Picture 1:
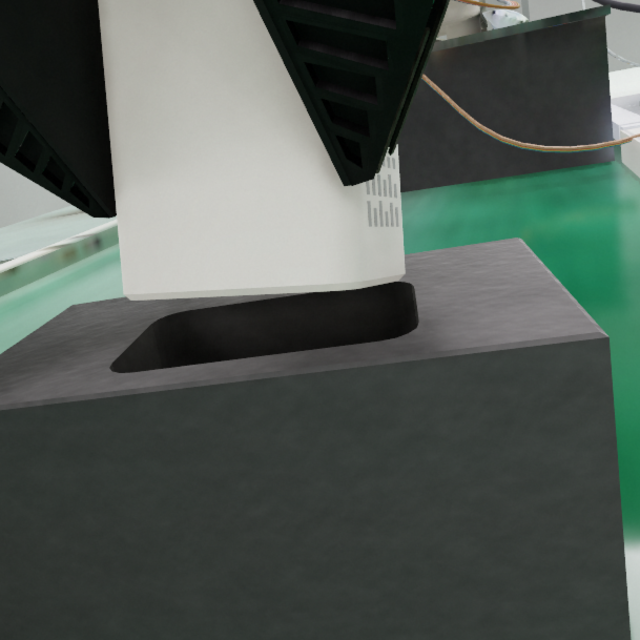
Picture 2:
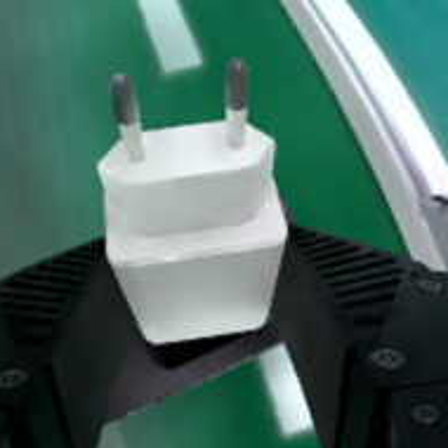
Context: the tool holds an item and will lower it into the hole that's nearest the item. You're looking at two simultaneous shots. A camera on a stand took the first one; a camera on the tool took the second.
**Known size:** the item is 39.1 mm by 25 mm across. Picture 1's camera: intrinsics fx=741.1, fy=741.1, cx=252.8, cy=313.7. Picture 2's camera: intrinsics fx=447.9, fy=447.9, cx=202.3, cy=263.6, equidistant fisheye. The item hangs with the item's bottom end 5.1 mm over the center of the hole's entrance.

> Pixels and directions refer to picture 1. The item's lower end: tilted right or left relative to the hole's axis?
left

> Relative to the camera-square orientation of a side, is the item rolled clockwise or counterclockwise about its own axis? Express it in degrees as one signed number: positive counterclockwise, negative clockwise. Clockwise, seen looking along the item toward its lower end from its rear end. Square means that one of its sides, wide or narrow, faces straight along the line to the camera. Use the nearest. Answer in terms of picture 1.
-27

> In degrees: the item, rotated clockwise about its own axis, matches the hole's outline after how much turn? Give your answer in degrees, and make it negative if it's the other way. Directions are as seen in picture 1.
-17

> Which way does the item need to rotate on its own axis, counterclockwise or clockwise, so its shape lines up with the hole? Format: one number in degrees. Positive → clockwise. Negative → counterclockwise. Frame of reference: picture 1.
-17

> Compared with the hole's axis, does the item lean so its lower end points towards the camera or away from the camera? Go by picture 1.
towards

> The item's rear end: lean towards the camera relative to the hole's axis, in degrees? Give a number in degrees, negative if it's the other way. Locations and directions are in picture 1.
-11

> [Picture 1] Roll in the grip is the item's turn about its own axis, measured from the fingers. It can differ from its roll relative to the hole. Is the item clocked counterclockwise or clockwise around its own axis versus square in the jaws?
counterclockwise
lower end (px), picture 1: [264, 291]
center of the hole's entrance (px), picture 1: [269, 323]
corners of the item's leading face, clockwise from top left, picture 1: [111, 303], [200, 291], [413, 280], [356, 292]
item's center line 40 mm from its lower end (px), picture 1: [245, 23]
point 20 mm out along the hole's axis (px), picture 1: [244, 195]
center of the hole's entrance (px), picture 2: [201, 304]
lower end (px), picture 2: [201, 301]
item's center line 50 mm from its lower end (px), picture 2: [192, 211]
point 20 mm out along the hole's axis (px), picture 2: [199, 292]
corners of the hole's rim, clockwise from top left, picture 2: [122, 292], [241, 237], [282, 316], [159, 375]
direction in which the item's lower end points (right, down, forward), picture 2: [0.04, 0.47, 0.88]
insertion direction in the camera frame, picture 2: [0.02, 0.27, 0.96]
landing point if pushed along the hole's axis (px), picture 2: [202, 304]
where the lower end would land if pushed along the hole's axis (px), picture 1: [270, 322]

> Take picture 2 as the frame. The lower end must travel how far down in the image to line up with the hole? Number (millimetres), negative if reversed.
0.2
